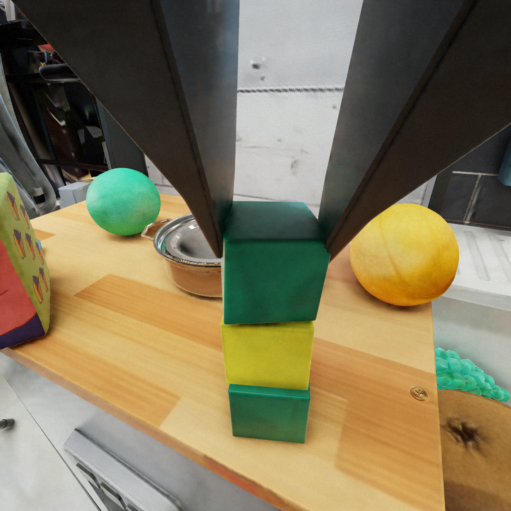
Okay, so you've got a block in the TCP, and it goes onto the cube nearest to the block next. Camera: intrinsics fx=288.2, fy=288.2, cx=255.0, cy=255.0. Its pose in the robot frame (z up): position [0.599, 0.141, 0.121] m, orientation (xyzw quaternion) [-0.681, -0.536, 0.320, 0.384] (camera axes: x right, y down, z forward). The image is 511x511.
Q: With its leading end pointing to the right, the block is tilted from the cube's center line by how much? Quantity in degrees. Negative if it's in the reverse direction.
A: -5
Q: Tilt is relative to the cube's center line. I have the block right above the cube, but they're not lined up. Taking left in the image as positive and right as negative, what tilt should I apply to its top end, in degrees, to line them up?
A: 5°
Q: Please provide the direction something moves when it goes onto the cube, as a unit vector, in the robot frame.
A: [0.00, 0.00, -1.00]
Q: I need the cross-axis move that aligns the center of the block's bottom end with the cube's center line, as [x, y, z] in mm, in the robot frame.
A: [0.4, 1.9, 0.0]
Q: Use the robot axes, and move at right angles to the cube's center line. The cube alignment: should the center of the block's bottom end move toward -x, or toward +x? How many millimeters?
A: +x, 0.4 mm
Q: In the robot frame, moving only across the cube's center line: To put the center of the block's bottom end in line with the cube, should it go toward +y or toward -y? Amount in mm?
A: +y, 1.9 mm
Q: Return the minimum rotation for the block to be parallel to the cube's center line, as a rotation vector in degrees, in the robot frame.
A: [5, -2, 0]
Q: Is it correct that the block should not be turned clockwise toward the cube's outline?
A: No
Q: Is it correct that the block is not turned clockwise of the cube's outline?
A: Yes
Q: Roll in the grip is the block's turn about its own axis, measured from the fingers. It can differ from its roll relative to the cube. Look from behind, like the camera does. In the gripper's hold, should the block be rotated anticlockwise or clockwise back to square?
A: It should be rotated clockwise by 13 degrees.
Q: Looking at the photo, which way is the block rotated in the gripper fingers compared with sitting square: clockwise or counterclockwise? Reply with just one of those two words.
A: counterclockwise
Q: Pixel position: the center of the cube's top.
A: (269, 297)
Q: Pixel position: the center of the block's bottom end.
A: (263, 294)
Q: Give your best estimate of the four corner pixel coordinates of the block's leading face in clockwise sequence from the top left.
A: (221, 271), (294, 270), (316, 321), (223, 325)
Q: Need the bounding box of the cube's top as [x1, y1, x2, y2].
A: [218, 272, 315, 331]
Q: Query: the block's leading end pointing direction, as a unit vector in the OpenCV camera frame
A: [-0.06, 0.86, 0.51]
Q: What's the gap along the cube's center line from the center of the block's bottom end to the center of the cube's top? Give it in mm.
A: 1.7 mm
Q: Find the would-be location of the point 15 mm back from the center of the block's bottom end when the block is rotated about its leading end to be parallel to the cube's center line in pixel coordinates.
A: (263, 257)
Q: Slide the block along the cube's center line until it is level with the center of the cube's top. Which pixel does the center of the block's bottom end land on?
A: (263, 298)
